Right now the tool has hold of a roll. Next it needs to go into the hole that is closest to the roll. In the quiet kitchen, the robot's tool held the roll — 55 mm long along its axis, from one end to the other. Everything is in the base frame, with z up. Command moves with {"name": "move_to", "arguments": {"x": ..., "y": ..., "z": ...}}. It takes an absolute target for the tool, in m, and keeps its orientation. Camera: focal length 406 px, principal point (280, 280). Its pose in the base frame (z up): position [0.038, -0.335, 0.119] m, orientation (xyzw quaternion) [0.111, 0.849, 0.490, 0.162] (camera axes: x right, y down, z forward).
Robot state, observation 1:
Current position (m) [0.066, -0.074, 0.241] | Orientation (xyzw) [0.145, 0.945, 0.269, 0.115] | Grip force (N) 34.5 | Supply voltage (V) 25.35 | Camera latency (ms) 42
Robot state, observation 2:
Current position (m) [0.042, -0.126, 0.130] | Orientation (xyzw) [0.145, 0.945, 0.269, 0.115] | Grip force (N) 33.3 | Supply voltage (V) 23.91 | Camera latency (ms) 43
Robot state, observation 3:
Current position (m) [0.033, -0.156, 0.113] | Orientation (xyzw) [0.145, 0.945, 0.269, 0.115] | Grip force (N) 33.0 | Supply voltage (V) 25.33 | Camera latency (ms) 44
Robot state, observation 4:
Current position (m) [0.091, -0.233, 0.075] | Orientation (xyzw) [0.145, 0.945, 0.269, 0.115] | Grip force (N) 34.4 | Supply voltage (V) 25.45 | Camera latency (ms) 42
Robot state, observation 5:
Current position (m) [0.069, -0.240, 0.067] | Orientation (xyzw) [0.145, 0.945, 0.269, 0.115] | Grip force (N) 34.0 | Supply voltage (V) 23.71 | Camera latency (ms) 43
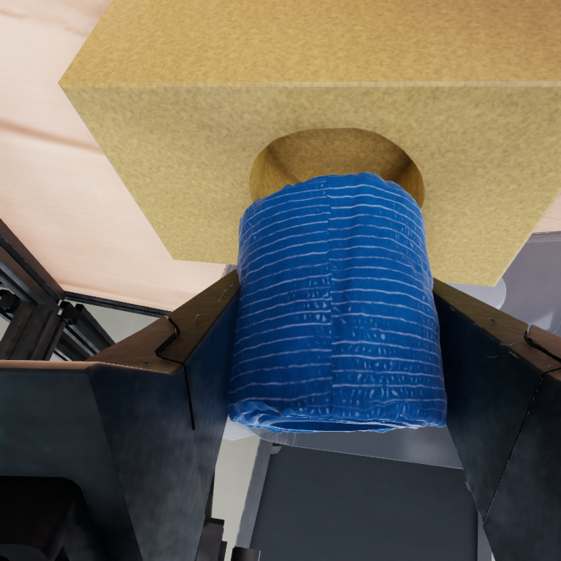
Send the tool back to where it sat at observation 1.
{"name": "move_to", "arguments": {"x": 0.066, "y": -0.074, "z": 0.241}}

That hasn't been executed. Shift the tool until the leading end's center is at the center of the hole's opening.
{"name": "move_to", "arguments": {"x": 0.069, "y": -0.238, "z": 0.056}}

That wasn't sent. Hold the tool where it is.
{"name": "move_to", "arguments": {"x": 0.069, "y": -0.240, "z": 0.067}}
